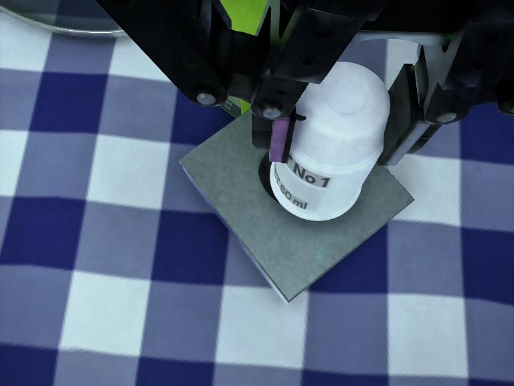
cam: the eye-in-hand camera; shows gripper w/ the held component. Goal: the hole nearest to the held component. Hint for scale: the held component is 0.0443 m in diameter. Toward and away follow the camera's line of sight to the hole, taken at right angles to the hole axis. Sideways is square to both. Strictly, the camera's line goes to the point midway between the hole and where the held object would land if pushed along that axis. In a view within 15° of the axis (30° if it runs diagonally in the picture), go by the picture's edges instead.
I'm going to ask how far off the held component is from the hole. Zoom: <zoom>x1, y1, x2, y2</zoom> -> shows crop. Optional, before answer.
<zoom>220, 80, 450, 310</zoom>
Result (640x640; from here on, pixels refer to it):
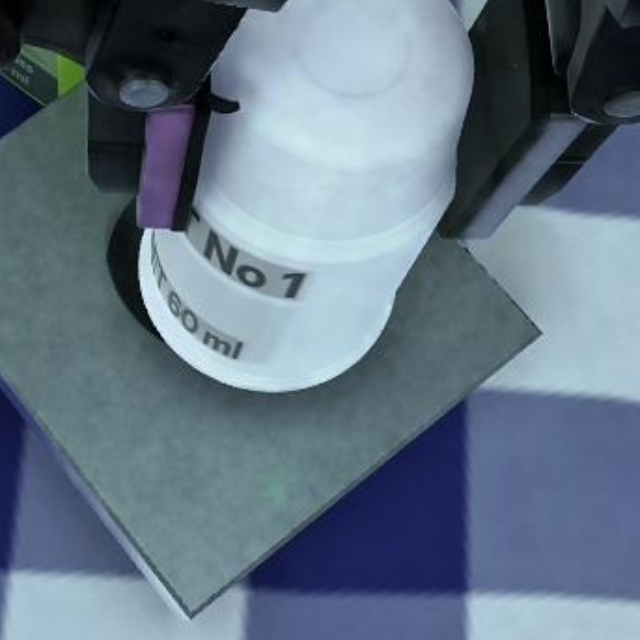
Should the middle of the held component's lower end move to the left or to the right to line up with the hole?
Left
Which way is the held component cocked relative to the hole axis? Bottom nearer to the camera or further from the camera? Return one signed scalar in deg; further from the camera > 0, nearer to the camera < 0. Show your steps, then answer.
Bottom at [266, 270]
50 mm back along its center line: [320, 127]
If it were straight, that would be at [312, 164]
The difference has a component of 38.7 px further from the camera
At about 6.94 px/mm, that's 38.7 / 6.94 = 5.6 mm
Its rear end leans asin(5.6 / 50) = 6° that way, so its bottom points nearer to the camera
Answer: -6
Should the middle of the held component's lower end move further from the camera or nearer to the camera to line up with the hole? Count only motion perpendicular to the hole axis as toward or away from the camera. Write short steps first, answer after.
Bottom at [266, 270], hole at [230, 239]
Gap along the axis ≈ 6.0 mm
Pushed straight in, it lands at [261, 280]
Its miss has a component of 27.7 px nearer to the camera
Scale that way ≈ 5.31 px/mm
Offset = 27.7 / 5.31 = 5.2 mm
Answer: Further
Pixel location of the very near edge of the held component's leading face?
[225, 384]
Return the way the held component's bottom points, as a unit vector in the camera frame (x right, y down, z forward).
[-0.02, 0.35, 0.94]
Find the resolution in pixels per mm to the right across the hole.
5.6
